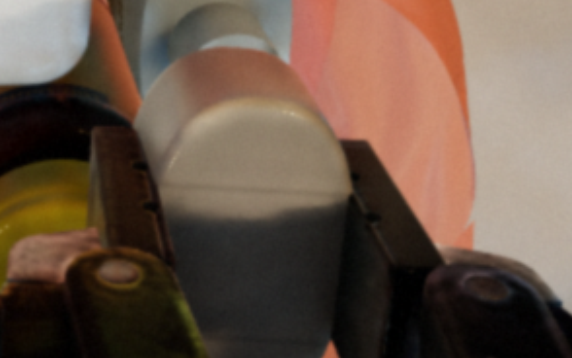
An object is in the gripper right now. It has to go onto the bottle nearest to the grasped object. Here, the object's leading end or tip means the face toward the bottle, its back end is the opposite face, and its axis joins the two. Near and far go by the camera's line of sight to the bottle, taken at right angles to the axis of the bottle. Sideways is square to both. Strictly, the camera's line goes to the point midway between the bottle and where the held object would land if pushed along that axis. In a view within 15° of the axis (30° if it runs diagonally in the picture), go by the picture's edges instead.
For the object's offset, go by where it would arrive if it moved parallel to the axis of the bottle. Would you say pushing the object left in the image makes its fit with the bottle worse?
Yes

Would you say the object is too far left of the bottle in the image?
Yes

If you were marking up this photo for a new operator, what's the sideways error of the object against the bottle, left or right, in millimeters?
Left, 9.3 mm

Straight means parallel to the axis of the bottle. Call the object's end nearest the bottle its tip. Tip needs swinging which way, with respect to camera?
Toward the camera.

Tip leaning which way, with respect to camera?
Away from the camera.

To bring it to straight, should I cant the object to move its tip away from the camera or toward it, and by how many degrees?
Tip toward the camera, 7°
